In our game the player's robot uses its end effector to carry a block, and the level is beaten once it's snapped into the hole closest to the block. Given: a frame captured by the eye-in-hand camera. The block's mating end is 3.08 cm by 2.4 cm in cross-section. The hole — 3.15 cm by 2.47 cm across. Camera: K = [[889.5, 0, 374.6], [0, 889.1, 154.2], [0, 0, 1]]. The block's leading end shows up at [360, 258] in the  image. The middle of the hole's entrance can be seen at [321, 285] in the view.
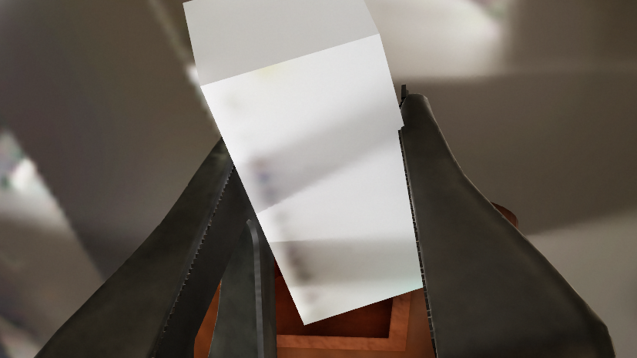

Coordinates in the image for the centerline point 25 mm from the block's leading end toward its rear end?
[340, 180]
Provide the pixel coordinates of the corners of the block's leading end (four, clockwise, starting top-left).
[281, 238], [411, 198], [445, 279], [304, 325]
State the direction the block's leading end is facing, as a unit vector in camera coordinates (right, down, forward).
[0.15, 0.69, 0.71]
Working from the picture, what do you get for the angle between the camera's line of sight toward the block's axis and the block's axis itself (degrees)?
38
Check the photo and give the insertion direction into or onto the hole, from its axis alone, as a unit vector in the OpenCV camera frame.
[0.12, 0.68, 0.72]
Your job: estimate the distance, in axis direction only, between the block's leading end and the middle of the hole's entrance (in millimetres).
2
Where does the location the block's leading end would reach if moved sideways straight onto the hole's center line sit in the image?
[319, 280]
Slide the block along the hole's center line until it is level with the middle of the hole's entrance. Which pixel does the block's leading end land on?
[361, 263]
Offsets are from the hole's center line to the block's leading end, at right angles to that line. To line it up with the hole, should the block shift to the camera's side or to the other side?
the camera's side
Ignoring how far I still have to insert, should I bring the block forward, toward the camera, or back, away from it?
I should bring it forward.
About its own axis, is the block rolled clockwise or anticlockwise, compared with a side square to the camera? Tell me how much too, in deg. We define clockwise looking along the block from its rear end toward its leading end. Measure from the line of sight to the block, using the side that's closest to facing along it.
3° anticlockwise
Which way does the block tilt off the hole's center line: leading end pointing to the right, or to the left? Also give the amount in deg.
1° right
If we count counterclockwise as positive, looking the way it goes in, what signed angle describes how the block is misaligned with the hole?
22°
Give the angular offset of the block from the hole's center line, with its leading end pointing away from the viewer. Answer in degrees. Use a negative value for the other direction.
-1
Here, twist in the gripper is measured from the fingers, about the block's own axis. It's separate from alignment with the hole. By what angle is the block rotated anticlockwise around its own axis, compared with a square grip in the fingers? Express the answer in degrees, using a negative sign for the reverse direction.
12
